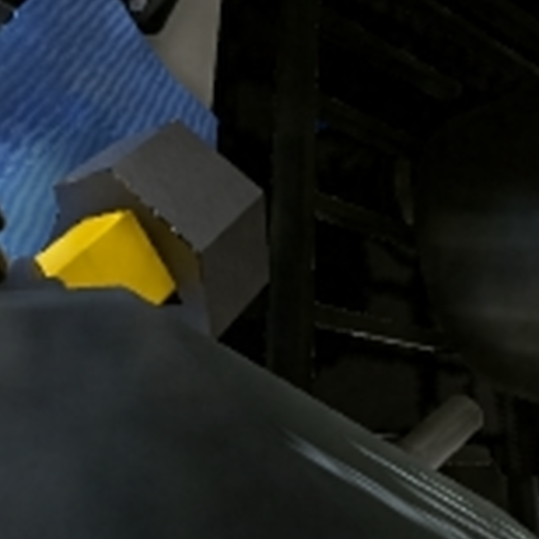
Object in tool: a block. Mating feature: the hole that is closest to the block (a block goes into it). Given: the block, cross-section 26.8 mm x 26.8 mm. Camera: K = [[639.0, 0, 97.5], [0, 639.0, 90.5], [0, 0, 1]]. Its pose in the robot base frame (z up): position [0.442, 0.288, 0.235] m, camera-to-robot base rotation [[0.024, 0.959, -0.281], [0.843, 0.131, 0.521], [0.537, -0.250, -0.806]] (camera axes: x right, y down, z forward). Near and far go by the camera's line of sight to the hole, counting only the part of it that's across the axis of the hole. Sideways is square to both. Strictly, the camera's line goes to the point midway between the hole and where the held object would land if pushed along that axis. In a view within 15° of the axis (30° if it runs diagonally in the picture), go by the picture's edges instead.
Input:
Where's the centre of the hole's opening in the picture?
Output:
[126, 261]

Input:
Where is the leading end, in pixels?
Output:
[129, 251]

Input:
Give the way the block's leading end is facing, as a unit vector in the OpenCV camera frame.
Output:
[0.69, -0.43, 0.59]

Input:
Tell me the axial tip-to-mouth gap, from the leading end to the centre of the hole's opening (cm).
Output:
0.01

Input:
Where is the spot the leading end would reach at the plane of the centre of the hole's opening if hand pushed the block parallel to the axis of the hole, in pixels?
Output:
[129, 251]

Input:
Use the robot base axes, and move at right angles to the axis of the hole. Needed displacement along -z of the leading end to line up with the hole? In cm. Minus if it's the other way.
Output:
0.46

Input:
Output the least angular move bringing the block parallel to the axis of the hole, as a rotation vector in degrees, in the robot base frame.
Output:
[0, 0, 0]

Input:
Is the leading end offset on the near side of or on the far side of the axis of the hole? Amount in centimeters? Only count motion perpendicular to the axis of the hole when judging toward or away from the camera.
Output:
0.54 cm to the near side

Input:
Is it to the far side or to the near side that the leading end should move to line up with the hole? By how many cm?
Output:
0.54 cm to the far side

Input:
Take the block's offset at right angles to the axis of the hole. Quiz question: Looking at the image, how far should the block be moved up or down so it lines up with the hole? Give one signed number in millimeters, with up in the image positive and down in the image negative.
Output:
-1.6 mm

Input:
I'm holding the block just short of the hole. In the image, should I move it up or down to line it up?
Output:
down

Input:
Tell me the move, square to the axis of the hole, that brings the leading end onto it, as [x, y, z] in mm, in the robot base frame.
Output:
[2.8, 1.8, -4.6]

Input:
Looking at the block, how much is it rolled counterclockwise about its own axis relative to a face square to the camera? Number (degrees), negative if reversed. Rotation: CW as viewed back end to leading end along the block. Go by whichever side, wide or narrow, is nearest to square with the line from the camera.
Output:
-17.3
